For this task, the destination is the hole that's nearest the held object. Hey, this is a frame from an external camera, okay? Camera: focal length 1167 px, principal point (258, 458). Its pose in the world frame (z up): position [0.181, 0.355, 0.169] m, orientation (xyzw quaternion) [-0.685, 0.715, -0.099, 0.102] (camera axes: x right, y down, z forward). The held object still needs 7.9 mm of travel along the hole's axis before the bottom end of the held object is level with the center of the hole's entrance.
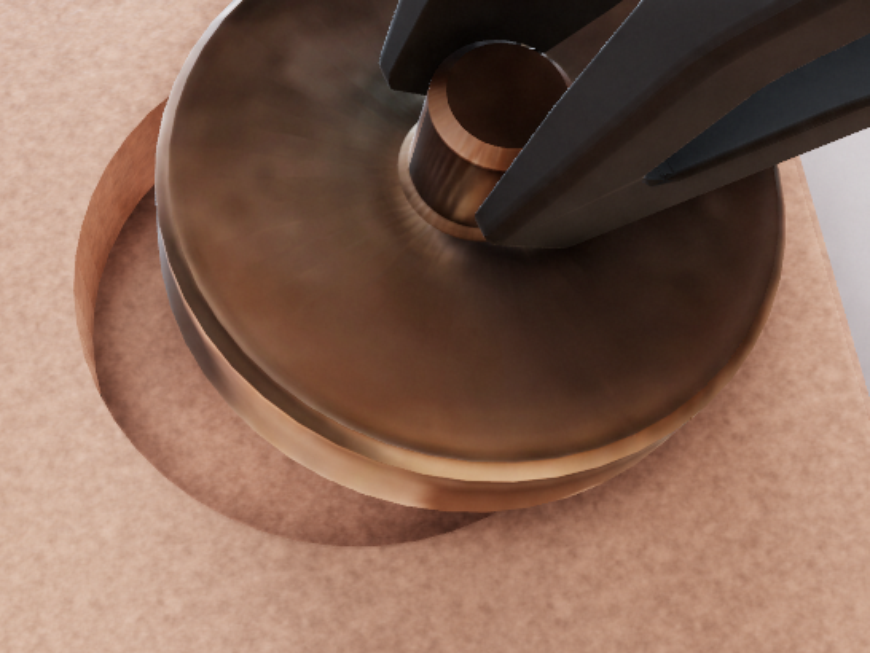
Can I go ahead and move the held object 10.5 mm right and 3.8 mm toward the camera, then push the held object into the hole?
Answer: Not yet. That move goes the wrong way. Swing the held object's upper end 3° left and 3° toward the camera, pivoting on its lower end. Move the held object 10.5 mm left and 3.8 mm toward the camera. Then slide it straight in.
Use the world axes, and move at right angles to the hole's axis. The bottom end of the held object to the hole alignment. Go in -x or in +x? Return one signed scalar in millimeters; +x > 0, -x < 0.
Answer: -0.7
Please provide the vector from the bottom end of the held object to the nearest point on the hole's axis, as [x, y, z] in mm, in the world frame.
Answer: [-0.7, 11.1, 0.0]
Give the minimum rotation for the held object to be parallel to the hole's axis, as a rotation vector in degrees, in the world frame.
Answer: [-4, -2, 0]
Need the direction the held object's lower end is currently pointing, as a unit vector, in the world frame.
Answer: [-0.03, 0.06, -1.00]
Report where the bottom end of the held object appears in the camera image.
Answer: (449, 235)
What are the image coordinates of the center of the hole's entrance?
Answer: (351, 273)
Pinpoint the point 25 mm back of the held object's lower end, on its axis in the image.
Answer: (501, 110)
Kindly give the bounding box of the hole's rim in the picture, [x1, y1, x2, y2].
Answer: [75, 35, 631, 546]
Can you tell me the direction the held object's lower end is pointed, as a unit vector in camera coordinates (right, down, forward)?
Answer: [-0.05, 0.31, 0.95]
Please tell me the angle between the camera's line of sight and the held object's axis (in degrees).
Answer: 31°
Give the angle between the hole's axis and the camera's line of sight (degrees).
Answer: 26°
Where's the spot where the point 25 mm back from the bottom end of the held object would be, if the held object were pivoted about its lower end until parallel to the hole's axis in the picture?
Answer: (486, 117)
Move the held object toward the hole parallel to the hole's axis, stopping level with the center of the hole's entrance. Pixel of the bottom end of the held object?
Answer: (439, 265)
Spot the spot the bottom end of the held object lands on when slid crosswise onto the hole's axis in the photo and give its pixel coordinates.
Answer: (356, 244)
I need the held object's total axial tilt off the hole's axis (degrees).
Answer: 4°
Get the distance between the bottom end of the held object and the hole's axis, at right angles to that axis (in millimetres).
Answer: 11.2 mm
